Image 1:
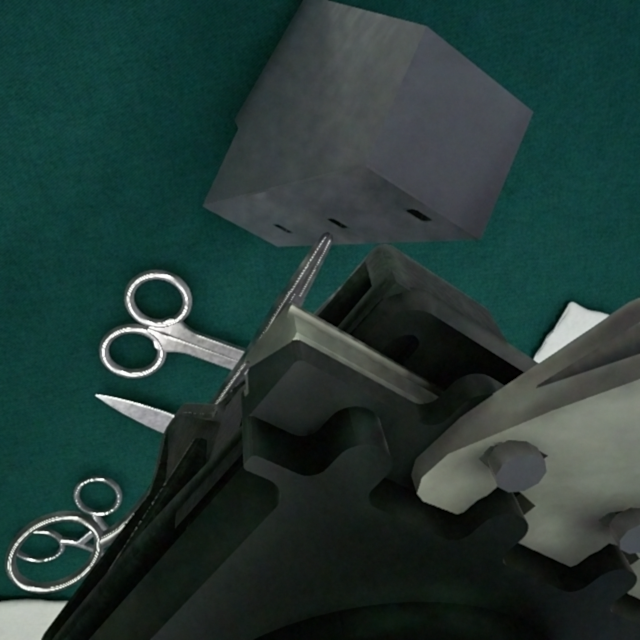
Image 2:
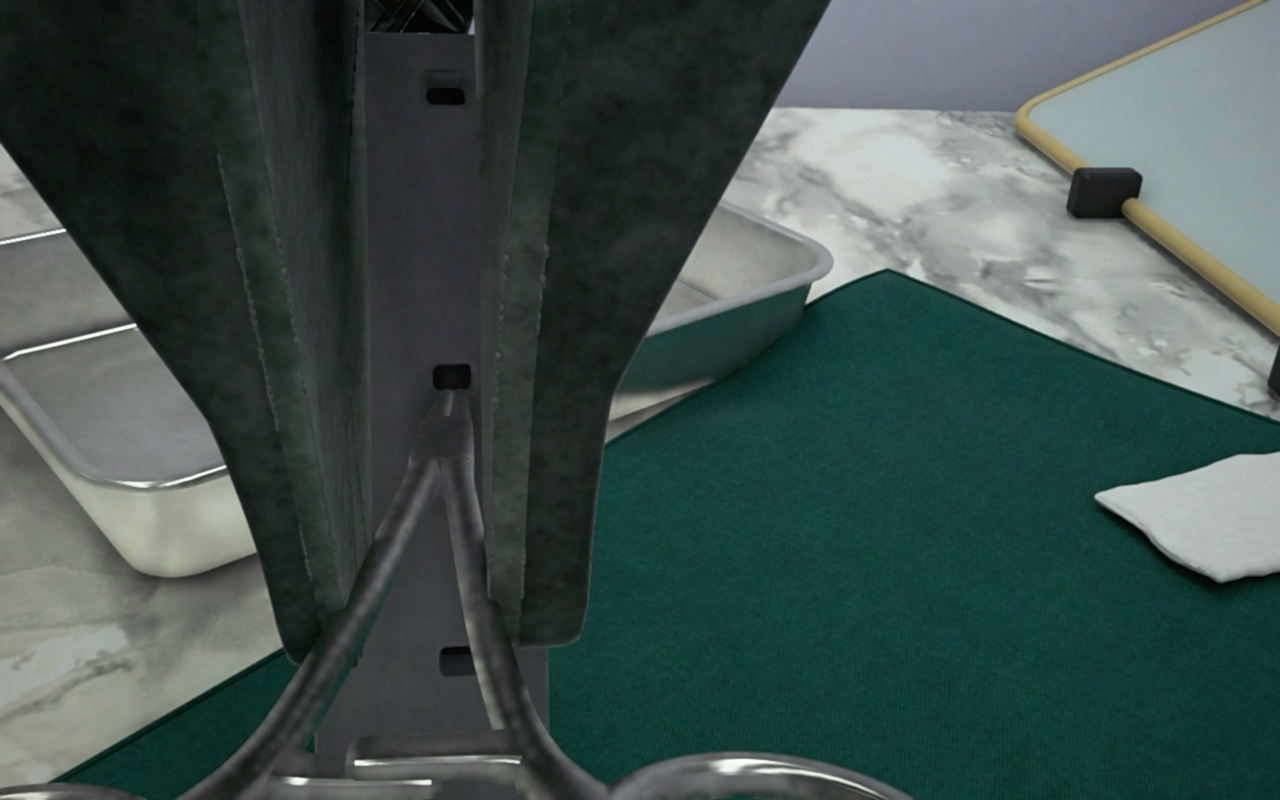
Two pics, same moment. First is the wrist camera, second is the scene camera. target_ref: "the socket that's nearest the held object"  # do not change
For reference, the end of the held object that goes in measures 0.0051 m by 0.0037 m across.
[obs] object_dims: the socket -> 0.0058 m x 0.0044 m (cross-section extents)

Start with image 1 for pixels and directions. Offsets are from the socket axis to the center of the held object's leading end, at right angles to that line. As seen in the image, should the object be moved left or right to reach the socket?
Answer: Right
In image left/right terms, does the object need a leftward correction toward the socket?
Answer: No
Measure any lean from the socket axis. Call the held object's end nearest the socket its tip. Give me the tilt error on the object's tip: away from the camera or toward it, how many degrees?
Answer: Toward the camera, 7.9°
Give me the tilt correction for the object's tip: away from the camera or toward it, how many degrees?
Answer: Away from the camera, 7.9°
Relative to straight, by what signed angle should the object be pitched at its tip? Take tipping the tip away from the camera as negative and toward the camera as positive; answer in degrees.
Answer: -7.9°
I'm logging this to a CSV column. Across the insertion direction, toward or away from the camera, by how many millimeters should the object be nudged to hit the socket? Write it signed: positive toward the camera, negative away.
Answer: 2.0
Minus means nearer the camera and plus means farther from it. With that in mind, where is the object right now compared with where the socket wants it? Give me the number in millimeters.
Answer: +2.0 mm
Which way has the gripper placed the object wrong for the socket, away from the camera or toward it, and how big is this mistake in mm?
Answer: Away from the camera, 2.0 mm.
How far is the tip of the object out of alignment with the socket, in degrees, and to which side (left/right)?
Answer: 7.0 degrees, right
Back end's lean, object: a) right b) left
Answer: b
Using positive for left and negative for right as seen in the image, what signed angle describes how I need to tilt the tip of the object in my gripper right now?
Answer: 7.0°
